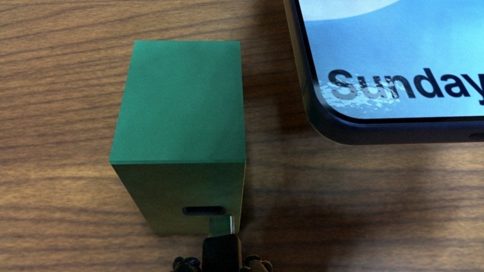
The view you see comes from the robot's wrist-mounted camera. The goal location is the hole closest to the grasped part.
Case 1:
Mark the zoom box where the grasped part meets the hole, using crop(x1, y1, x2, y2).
crop(150, 142, 280, 272)
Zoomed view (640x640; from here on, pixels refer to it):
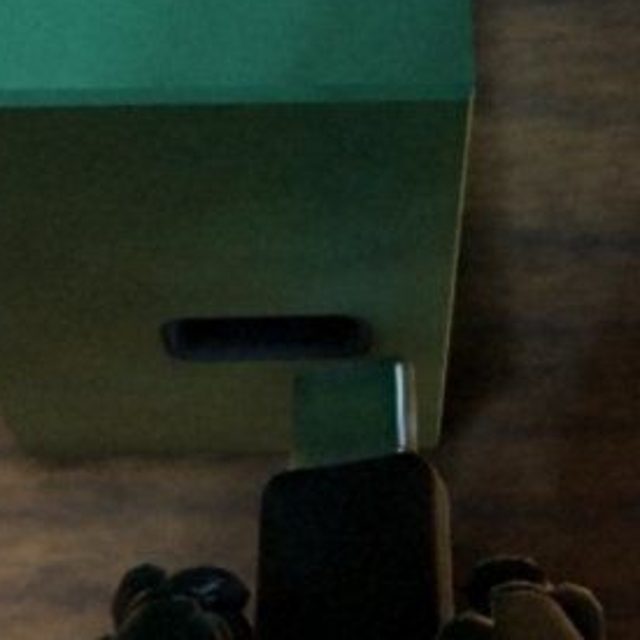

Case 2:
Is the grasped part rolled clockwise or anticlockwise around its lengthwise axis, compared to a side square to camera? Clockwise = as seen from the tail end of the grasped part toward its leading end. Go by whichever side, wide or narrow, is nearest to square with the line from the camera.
anticlockwise

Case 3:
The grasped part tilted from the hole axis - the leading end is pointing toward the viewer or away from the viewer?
away

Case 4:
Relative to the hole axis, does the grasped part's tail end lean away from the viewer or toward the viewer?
toward

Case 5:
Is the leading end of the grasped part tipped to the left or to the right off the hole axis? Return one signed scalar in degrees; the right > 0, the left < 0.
0

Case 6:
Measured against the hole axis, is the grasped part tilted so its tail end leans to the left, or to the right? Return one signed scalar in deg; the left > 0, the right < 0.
0

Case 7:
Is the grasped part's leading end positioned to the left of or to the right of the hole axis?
right

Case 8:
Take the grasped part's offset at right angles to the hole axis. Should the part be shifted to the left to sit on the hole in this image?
Yes

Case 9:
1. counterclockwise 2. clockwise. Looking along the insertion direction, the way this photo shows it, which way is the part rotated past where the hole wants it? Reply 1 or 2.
1

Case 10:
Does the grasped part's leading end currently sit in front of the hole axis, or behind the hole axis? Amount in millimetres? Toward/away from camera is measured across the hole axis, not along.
in front, 2 mm
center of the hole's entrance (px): (267,338)
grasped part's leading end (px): (353,365)
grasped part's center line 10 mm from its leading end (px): (353,511)
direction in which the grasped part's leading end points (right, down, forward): [-0.05, -0.72, 0.69]
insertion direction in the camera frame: [-0.04, -0.83, 0.55]
